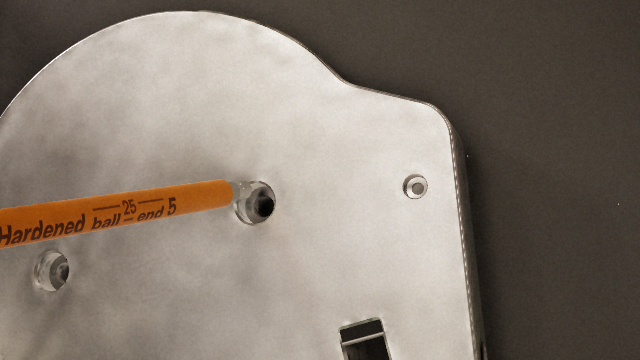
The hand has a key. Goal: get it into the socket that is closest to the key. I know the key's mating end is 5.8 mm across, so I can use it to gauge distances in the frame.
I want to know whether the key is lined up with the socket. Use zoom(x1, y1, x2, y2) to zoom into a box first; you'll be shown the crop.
zoom(170, 110, 290, 230)
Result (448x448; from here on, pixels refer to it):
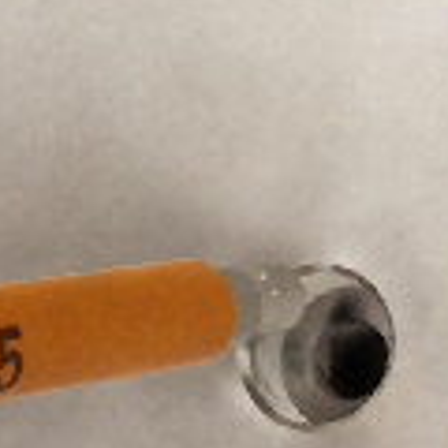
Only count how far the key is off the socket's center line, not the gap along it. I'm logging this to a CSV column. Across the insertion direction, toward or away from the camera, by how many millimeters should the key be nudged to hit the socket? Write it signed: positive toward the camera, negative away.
2
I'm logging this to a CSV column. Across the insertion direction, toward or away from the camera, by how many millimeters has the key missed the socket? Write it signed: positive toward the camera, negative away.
-2
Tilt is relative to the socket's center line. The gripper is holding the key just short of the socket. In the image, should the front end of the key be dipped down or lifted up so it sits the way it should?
down
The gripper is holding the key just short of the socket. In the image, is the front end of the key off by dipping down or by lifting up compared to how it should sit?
up
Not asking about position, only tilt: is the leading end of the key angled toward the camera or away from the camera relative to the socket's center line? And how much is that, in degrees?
6° toward
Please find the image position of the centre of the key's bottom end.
[285, 296]
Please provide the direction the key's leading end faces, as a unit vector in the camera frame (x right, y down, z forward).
[0.50, -0.08, 0.86]
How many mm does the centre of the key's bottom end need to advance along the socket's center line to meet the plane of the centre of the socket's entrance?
3 mm
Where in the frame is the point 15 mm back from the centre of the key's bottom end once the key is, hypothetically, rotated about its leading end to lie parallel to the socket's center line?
[198, 262]
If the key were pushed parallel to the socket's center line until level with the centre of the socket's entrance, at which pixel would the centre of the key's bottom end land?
[303, 303]
